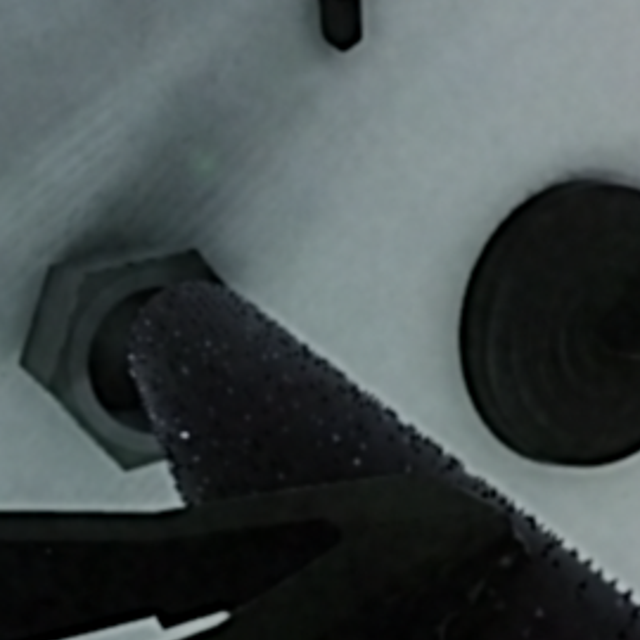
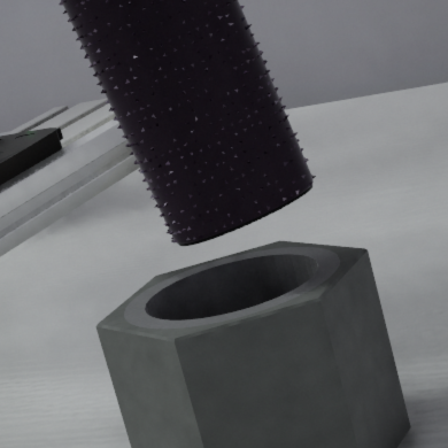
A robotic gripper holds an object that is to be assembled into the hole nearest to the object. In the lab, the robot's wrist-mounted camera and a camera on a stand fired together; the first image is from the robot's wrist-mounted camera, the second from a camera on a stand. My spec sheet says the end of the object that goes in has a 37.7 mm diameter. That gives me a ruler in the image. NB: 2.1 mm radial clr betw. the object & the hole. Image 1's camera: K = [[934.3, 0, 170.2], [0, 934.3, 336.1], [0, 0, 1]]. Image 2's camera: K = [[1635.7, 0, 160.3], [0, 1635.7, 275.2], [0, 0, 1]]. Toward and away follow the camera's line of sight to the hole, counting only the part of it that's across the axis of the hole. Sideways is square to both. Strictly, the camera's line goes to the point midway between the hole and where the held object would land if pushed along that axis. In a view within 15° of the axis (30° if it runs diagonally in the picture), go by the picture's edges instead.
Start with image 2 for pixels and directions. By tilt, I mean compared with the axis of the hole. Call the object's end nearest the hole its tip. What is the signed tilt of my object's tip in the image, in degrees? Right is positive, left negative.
9°

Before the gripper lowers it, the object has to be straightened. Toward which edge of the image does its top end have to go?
Right

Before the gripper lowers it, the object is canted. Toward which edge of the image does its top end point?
Left

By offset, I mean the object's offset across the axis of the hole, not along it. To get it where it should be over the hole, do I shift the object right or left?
left

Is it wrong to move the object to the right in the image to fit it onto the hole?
Yes

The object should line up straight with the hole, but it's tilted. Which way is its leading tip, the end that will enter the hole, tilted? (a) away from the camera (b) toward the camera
b

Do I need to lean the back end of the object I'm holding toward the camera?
Yes.

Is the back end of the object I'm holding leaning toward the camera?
No.

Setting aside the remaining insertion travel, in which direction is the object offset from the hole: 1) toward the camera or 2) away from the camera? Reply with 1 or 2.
1

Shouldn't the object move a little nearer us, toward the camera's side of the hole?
No
